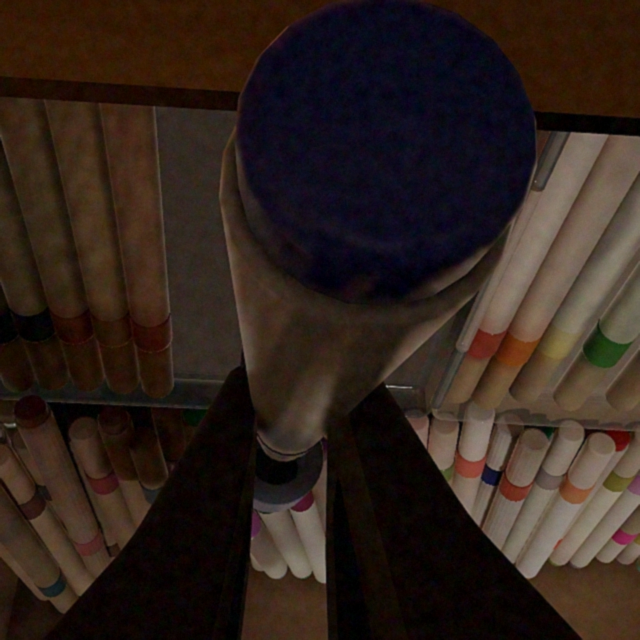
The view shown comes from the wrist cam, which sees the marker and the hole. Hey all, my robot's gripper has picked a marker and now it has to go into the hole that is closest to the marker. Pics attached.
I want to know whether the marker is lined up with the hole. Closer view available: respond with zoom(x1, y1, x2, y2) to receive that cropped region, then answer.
zoom(210, 380, 360, 530)
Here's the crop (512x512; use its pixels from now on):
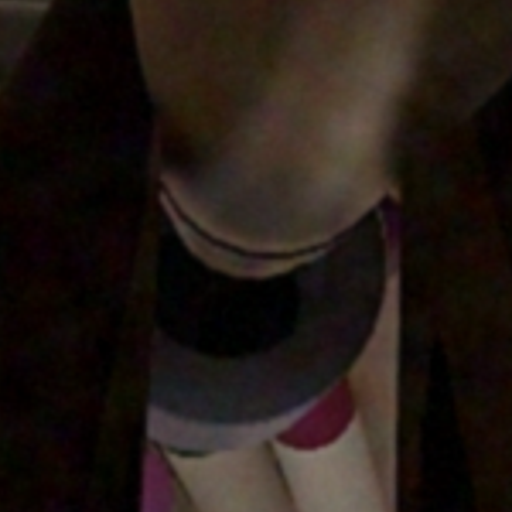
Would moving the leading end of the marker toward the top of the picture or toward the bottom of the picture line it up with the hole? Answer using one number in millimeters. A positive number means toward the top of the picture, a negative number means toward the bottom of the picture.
-3
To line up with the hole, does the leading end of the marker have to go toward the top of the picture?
No
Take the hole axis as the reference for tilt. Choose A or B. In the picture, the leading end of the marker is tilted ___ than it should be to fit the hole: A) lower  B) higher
B
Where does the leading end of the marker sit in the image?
[252, 194]
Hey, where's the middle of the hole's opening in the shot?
[229, 260]
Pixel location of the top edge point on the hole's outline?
[231, 164]
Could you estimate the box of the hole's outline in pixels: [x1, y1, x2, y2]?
[134, 166, 324, 357]
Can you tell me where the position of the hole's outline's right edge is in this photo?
[325, 261]
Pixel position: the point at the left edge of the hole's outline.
[132, 259]
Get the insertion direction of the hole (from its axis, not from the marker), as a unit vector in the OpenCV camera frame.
[-0.10, 0.31, 0.95]
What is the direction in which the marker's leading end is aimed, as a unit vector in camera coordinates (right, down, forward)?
[-0.07, 0.23, 0.97]
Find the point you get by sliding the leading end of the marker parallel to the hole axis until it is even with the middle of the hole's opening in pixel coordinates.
[248, 205]
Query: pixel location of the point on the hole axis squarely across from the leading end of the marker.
[232, 250]
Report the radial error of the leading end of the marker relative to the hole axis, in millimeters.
3 mm
